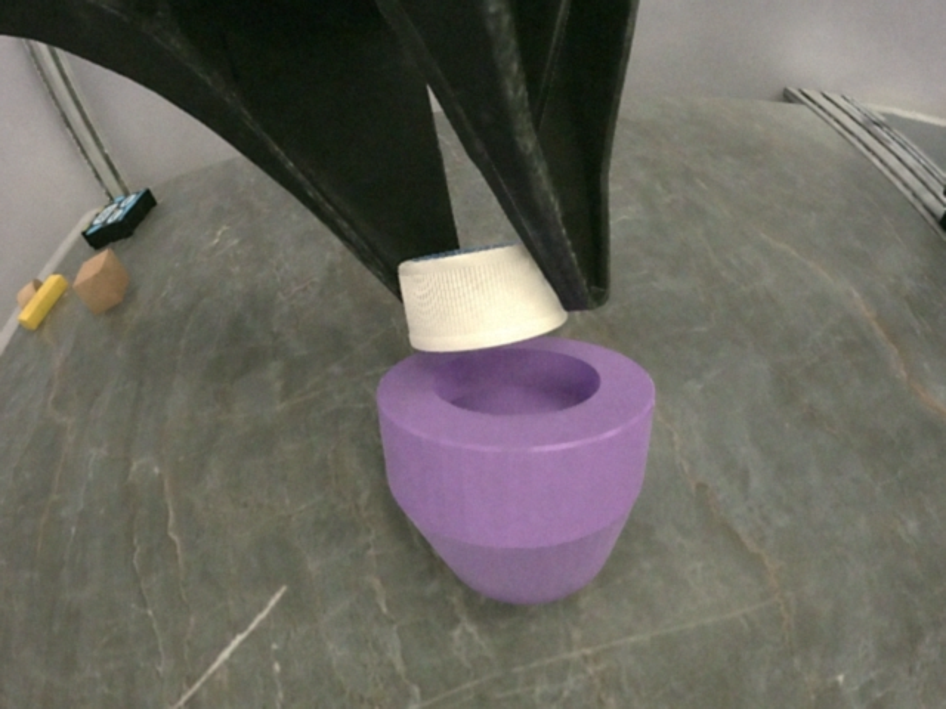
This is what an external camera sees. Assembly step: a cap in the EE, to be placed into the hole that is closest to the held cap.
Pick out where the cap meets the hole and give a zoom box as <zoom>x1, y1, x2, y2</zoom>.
<zoom>340, 220, 730, 610</zoom>
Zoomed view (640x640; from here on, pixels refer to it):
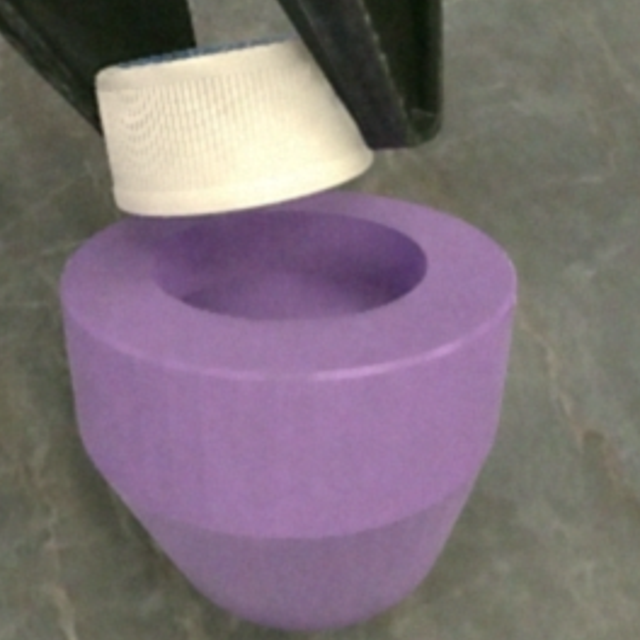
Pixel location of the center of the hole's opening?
(288, 257)
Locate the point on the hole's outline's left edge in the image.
(149, 259)
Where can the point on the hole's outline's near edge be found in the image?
(293, 321)
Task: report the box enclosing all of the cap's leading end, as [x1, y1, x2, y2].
[116, 147, 373, 216]
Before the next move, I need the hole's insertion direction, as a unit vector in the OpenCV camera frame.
[0.04, 0.94, 0.34]
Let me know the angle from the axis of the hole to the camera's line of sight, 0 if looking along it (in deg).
67
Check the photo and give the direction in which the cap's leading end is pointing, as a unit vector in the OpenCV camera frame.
[0.17, 0.95, 0.25]
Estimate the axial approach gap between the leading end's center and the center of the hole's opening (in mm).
9
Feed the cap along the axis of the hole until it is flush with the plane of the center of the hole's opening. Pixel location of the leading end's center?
(246, 247)
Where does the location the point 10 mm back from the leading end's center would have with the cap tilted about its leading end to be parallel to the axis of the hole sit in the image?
(241, 94)
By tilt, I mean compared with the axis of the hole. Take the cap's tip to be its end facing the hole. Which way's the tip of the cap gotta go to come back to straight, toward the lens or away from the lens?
Away
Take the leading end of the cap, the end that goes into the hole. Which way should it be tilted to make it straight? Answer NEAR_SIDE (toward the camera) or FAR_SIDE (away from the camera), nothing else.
FAR_SIDE
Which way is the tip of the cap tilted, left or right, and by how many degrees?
Right, 8 degrees
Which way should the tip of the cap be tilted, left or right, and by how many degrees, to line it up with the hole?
Left, 8 degrees
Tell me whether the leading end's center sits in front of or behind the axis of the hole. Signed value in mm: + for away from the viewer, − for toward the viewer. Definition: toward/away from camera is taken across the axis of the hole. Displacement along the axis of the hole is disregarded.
3
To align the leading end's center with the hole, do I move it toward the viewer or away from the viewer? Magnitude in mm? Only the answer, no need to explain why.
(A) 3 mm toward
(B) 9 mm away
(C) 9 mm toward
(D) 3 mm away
A
